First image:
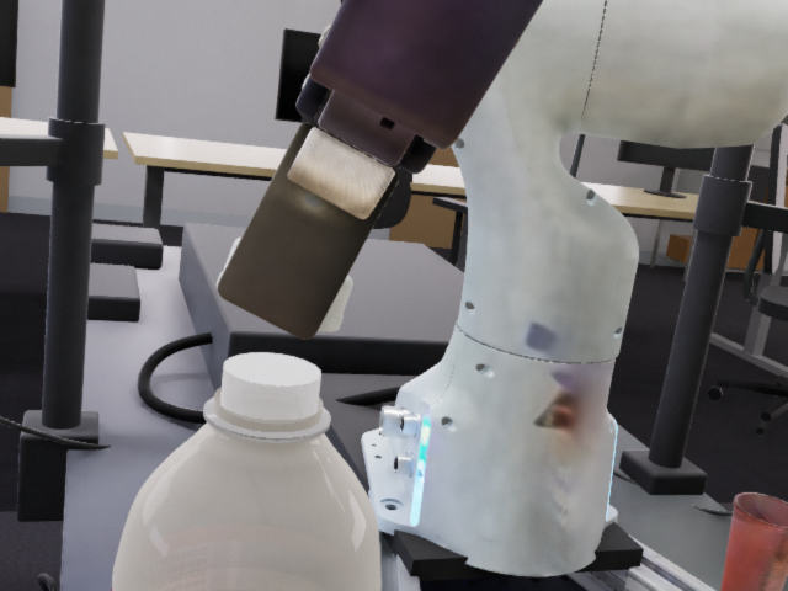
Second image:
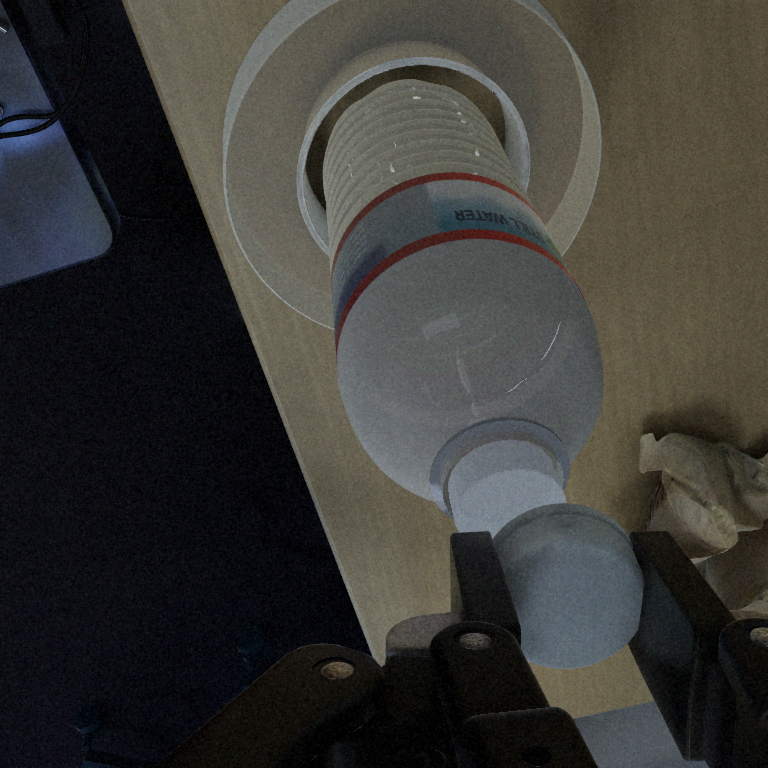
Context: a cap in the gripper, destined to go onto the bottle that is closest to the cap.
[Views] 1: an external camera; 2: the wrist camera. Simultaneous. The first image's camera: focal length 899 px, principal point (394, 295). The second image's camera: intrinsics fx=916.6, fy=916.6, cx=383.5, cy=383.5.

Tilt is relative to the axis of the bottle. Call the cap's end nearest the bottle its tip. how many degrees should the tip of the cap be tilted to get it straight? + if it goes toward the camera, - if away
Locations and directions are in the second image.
+14°
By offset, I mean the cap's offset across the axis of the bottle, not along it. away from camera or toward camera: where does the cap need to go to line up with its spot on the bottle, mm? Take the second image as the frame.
toward camera, 1.7 mm
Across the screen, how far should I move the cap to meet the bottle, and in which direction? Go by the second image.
5.4 mm to the left
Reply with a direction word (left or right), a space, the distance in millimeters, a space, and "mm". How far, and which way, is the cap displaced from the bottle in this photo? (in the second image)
right 5.4 mm
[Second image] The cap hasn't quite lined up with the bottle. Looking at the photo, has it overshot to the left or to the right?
It has overshot to the right.
